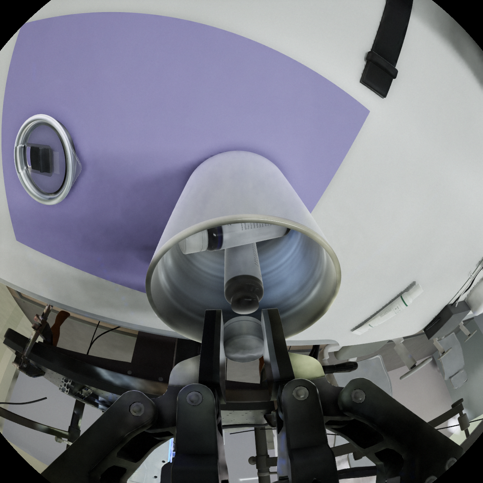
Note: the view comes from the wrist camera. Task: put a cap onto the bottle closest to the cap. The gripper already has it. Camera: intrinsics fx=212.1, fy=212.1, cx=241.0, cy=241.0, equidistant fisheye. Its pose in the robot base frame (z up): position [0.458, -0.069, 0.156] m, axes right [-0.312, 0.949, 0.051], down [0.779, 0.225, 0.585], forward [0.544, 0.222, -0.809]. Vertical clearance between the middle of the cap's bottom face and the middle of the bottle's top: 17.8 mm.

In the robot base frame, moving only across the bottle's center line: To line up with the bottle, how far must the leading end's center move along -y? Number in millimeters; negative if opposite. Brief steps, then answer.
Move right ≈ 2.0 mm, along [-0.36, 0.93, 0.00]
Move farther from the camera ≈ 2.8 mm, along [0.93, 0.36, 0.00]
y: 2.0 × 0.93 + 2.8 × 0.36 = 2.9 mm
Answer: -2.9
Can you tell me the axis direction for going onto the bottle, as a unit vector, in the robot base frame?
[0.00, 0.00, -1.00]
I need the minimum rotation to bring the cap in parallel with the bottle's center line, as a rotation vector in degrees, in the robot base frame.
[-5, 14, 0]
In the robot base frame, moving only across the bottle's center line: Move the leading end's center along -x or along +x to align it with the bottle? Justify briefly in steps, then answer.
Move right ≈ 2.0 mm, along [-0.36, 0.93, 0.00]
Move farther from the camera ≈ 2.8 mm, along [0.93, 0.36, 0.00]
x: 2.0 × -0.36 + 2.8 × 0.93 = 1.9 mm
Answer: +x
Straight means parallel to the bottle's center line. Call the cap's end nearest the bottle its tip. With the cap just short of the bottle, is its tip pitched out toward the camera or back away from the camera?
Back away from the camera
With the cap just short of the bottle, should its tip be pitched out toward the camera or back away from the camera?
Out toward the camera
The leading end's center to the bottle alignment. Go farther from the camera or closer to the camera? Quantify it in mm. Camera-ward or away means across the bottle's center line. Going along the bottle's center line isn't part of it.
2.8 mm farther
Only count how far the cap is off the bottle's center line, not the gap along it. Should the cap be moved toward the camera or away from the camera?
away from the camera
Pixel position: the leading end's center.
(243, 330)
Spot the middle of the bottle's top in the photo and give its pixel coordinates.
(245, 306)
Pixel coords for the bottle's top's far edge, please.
(245, 314)
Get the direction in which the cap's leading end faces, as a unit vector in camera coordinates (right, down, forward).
[-0.04, -0.35, 0.93]
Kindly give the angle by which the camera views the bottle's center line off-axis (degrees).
54
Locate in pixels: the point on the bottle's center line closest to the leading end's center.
(247, 333)
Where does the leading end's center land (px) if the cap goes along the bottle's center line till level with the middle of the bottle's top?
(241, 303)
